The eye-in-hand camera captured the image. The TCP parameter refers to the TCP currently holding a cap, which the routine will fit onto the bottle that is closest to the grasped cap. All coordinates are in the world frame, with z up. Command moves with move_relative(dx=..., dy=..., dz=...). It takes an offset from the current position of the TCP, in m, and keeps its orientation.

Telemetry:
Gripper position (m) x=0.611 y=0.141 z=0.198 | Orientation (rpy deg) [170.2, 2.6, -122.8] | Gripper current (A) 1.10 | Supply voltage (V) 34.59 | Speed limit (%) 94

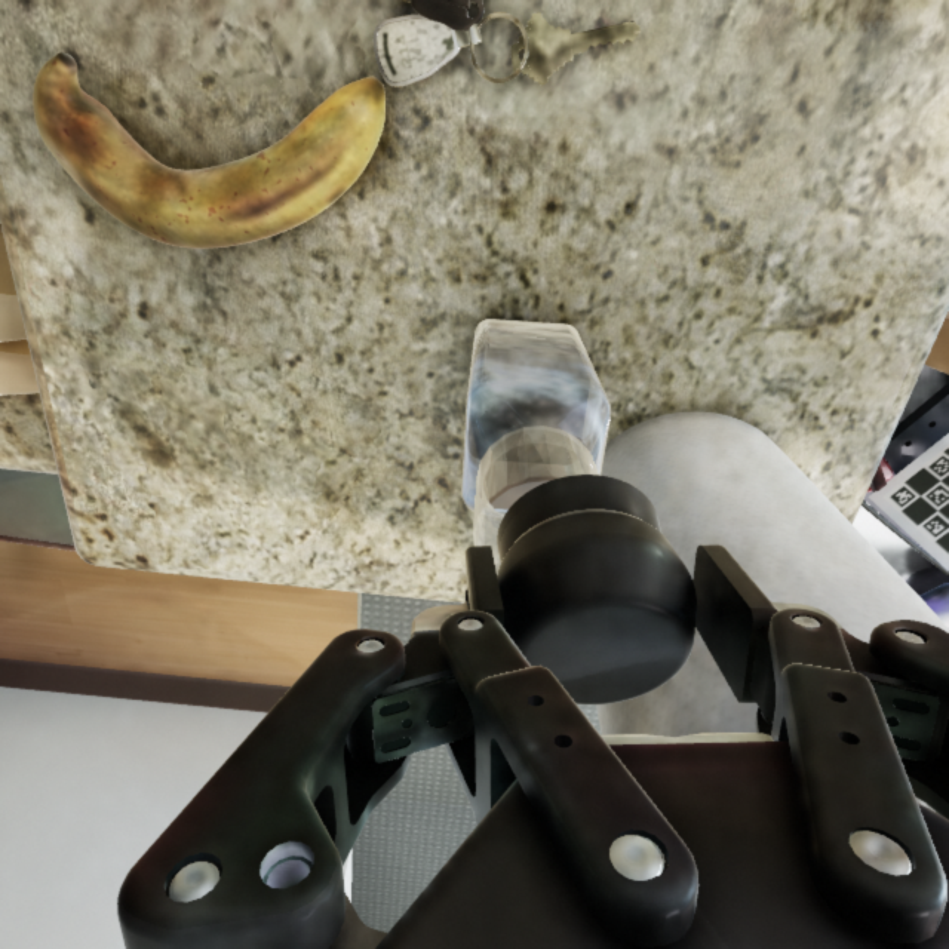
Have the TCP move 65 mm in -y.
move_relative(dx=0.000, dy=-0.065, dz=0.000)

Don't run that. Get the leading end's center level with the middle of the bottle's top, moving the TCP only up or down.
move_relative(dx=0.000, dy=0.000, dz=-0.006)
